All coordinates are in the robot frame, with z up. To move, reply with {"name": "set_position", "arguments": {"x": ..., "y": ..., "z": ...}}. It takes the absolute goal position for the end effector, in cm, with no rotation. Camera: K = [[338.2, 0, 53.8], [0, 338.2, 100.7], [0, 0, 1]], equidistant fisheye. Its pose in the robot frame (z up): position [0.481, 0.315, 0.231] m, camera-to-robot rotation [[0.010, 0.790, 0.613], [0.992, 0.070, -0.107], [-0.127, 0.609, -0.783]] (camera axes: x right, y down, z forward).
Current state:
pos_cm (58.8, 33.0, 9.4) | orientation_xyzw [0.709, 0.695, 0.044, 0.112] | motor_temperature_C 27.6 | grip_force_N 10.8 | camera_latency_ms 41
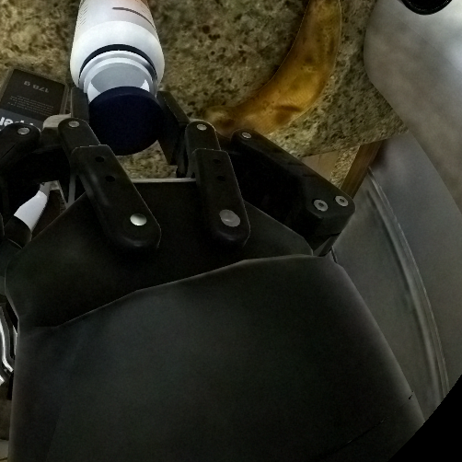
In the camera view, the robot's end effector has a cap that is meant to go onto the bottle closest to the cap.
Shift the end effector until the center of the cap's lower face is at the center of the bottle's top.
{"name": "set_position", "arguments": {"x": 57.5, "y": 32.6, "z": 9.0}}
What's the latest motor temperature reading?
27.6 C
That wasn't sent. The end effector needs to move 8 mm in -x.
{"name": "set_position", "arguments": {"x": 58.0, "y": 33.0, "z": 9.4}}
